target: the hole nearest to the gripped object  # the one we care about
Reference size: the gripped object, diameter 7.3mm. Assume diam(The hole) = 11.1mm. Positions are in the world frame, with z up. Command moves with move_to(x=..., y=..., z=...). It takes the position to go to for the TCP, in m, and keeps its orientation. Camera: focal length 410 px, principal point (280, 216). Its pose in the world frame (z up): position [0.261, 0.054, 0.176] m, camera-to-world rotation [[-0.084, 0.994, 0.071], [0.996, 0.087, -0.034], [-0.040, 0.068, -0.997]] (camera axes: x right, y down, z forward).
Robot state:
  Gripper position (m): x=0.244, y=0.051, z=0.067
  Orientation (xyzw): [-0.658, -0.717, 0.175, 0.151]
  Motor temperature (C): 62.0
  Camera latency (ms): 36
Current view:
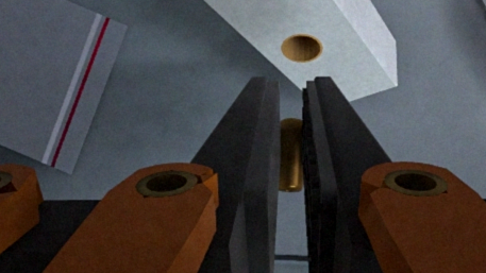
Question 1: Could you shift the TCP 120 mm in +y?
move_to(x=0.244, y=0.171, z=0.067)
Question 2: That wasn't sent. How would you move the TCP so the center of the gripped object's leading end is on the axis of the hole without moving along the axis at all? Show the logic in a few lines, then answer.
Now at x=0.244, y=0.051, z=0.067
Move by x=0.001, y=0.002, z=-0.003
x: 0.244 + 0.001 = 0.245
y: 0.051 + 0.002 = 0.053
z: 0.067 - 0.003 = 0.064
Final answer: move_to(x=0.245, y=0.053, z=0.064)
